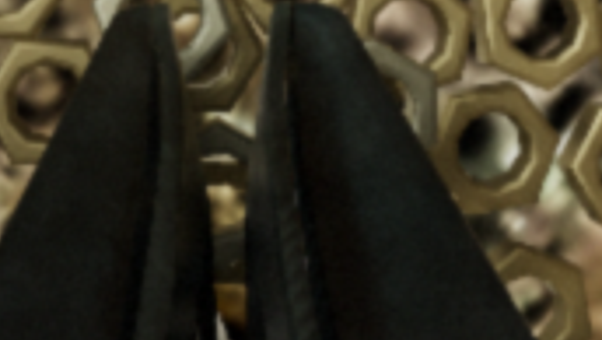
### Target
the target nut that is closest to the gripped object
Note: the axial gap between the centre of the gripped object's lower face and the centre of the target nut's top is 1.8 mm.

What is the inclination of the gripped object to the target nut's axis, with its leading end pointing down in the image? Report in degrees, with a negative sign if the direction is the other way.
0

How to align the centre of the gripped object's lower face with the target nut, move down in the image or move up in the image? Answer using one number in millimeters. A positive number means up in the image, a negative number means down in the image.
-2.6

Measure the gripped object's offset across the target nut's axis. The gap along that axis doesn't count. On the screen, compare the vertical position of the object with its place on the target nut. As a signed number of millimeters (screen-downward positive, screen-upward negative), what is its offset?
-2.6 mm

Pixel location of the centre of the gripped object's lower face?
(219, 187)

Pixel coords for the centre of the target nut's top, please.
(220, 223)

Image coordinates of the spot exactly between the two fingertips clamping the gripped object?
(215, 93)

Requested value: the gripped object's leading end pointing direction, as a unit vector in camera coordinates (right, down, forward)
[-0.03, 0.03, 1.00]

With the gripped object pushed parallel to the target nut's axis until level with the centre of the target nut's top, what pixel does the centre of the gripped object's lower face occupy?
(218, 183)

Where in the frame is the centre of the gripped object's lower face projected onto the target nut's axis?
(221, 228)
